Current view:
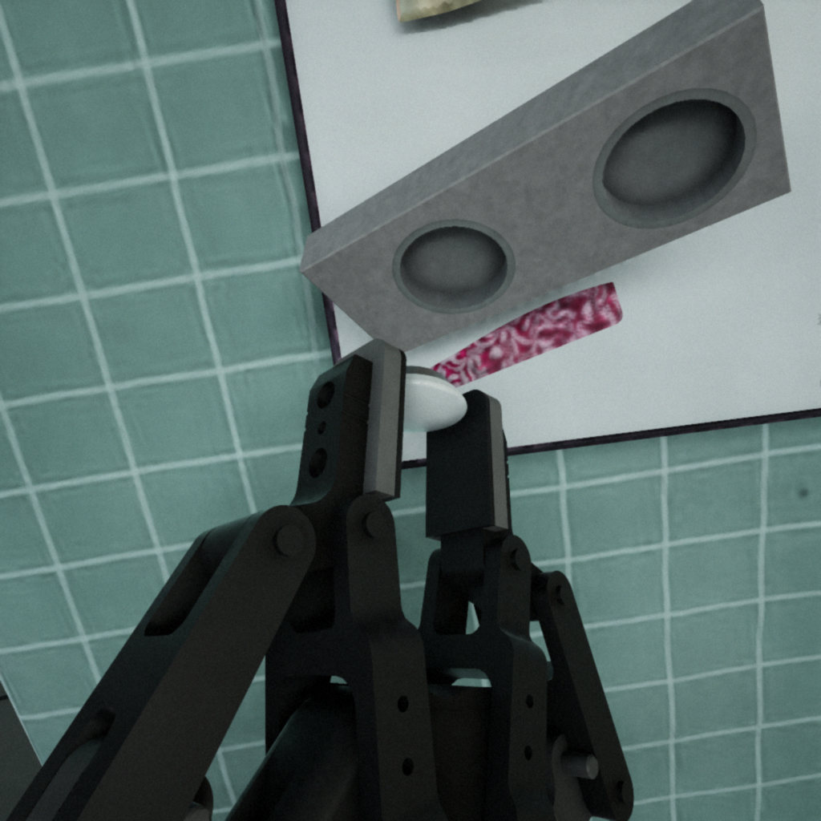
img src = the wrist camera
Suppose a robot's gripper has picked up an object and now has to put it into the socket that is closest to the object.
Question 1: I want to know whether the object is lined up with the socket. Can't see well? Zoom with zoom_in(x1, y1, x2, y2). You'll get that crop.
zoom_in(230, 130, 580, 480)
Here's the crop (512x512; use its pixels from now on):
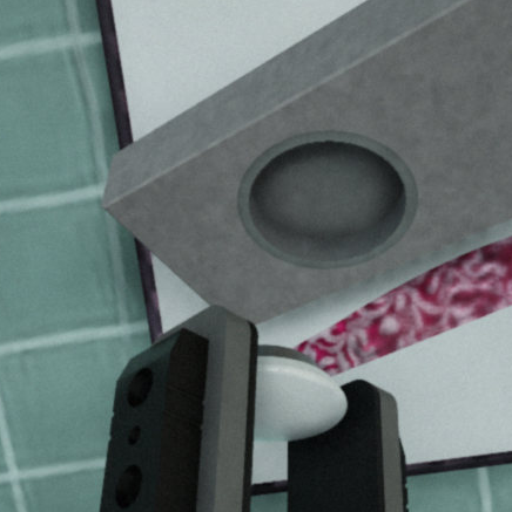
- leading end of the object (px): (265, 371)
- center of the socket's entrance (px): (326, 206)
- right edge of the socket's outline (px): (405, 208)
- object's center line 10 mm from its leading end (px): (264, 421)
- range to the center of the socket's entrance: 16.1 cm
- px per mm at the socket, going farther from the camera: 4.0
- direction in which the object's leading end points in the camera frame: [0.02, -0.90, 0.43]
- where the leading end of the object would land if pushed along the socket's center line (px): (272, 242)
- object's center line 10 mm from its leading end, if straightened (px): (262, 417)
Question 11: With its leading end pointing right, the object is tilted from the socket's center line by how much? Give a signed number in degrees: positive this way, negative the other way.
-1
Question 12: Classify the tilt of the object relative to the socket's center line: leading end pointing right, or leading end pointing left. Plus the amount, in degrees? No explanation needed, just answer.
1 deg left
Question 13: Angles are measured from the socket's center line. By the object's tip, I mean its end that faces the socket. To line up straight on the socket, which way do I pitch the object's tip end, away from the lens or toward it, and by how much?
Away from the lens, 8°
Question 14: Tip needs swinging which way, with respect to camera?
Away from the camera.
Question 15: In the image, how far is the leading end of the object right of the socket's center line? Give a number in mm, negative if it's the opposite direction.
-10.5
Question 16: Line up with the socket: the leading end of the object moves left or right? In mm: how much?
10.5 mm right
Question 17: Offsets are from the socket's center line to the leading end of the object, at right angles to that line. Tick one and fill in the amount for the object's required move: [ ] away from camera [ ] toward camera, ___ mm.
Toward camera, 10.2 mm
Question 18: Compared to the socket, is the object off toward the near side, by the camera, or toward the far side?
Toward the far side, 10.2 mm.
